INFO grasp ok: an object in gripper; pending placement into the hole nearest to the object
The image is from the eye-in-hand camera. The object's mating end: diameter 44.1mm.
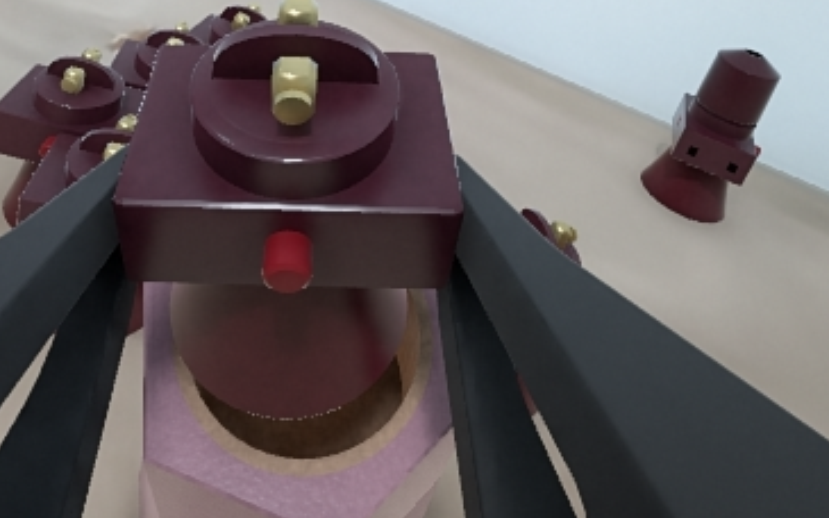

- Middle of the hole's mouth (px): (304, 325)
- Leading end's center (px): (289, 294)
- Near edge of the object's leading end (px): (278, 421)
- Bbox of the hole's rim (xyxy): [186, 221, 420, 458]
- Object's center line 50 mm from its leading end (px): (295, 102)
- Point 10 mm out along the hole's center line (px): (307, 300)
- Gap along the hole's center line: 8 mm
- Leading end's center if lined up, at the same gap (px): (306, 306)
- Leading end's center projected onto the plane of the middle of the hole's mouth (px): (288, 314)
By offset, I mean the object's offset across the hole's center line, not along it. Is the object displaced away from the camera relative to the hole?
Yes
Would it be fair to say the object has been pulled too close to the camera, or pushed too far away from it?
pushed
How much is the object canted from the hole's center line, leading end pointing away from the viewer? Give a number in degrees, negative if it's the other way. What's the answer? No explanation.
-5
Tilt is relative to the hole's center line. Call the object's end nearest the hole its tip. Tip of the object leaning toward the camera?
Yes
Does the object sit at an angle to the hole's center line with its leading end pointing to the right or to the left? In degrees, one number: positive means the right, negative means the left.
1
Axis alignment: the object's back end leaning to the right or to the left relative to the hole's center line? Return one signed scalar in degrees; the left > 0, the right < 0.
1
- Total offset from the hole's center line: 4 mm
